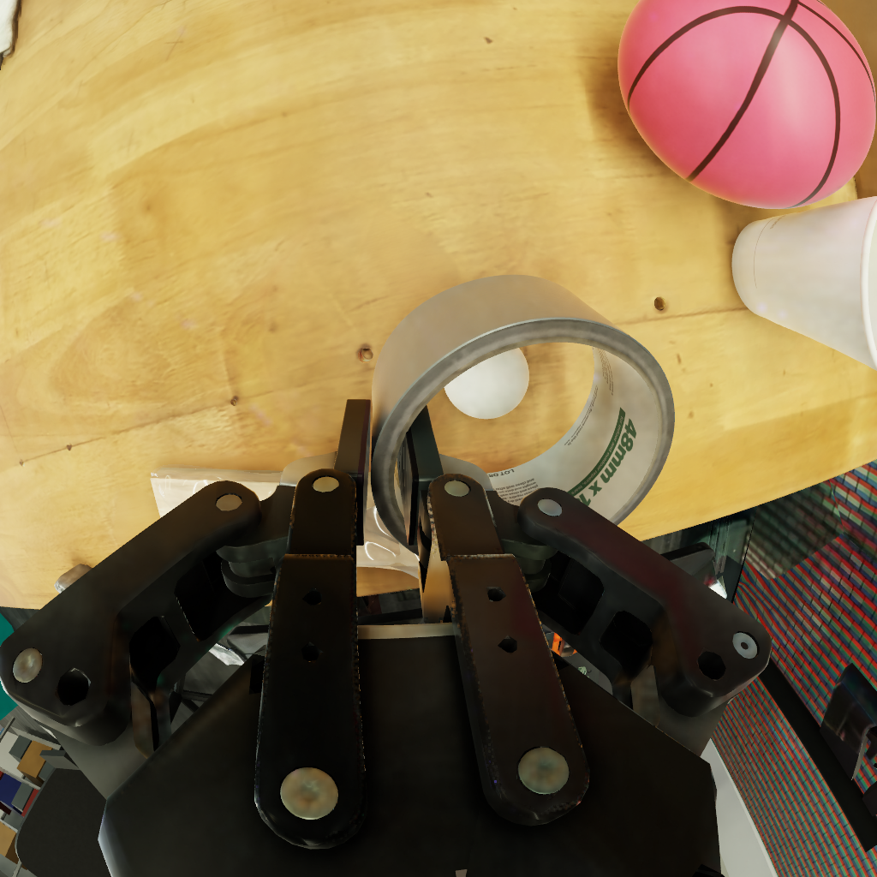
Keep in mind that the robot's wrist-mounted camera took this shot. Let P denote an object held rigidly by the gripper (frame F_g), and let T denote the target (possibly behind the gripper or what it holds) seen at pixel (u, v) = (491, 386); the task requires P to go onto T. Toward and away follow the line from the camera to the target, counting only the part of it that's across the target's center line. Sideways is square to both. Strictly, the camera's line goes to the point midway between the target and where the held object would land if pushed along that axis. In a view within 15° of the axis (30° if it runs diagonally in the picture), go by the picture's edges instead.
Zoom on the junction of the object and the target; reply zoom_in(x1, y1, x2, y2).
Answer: zoom_in(230, 170, 660, 600)
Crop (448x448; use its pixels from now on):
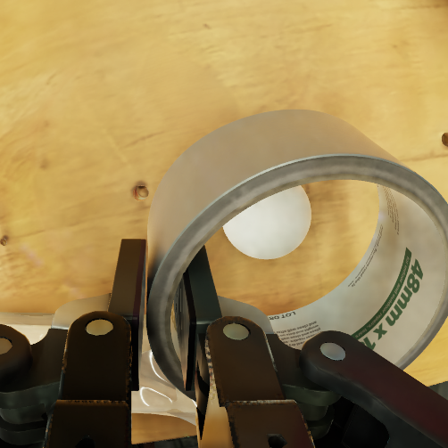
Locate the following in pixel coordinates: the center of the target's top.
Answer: (272, 225)
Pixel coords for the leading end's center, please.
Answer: (278, 232)
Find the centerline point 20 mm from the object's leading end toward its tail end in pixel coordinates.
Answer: (293, 262)
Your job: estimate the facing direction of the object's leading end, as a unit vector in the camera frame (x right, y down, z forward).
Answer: [-0.14, -0.56, 0.82]
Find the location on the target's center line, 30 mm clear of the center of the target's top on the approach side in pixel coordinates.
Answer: (285, 247)
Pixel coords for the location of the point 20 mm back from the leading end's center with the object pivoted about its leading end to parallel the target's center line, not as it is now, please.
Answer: (287, 249)
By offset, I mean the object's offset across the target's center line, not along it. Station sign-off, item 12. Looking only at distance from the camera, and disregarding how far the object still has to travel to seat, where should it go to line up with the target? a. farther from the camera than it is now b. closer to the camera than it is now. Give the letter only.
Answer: a
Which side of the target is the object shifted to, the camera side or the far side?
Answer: The camera side, 2.8 mm.
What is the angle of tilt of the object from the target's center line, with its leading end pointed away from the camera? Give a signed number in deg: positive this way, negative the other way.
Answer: -15
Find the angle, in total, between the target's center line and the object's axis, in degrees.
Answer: 15
